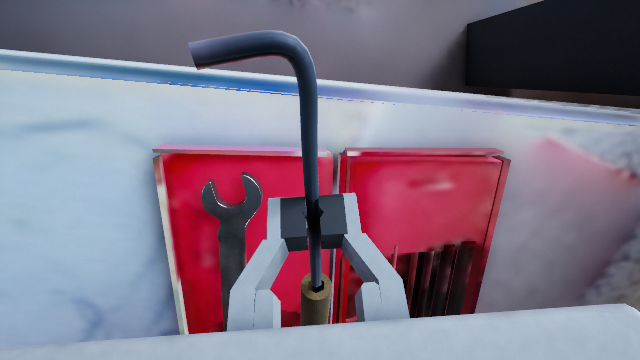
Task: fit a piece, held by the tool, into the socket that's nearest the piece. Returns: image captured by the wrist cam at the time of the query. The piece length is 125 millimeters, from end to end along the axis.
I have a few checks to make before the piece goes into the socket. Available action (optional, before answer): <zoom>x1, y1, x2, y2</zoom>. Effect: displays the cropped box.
<zoom>260, 230, 360, 330</zoom>
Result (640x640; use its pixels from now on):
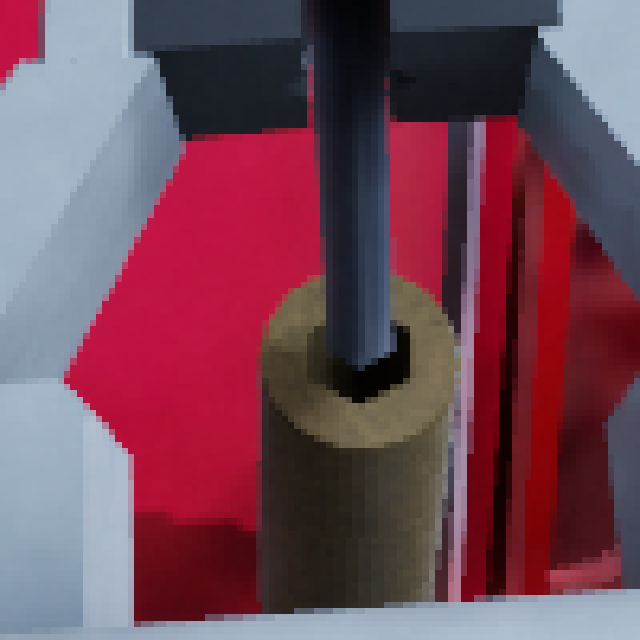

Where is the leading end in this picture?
(360, 334)

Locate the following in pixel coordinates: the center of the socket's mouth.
(360, 354)

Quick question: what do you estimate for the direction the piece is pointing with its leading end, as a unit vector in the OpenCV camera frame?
[0.02, 0.75, 0.66]

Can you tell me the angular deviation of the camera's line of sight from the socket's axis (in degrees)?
31

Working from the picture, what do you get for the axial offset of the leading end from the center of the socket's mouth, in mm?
6.1

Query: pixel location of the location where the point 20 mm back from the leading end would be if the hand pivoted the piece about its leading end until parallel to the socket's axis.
(368, 190)

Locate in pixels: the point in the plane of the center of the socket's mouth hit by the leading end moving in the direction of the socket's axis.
(358, 374)

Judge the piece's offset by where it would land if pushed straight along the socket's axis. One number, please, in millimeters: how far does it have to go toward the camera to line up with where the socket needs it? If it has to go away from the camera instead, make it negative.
-1.9 mm

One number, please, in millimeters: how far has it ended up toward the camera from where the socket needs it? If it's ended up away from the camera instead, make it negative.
+1.9 mm

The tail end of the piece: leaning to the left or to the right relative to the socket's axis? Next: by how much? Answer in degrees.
3° left

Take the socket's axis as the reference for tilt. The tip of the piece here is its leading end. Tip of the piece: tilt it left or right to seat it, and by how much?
Left by 3°
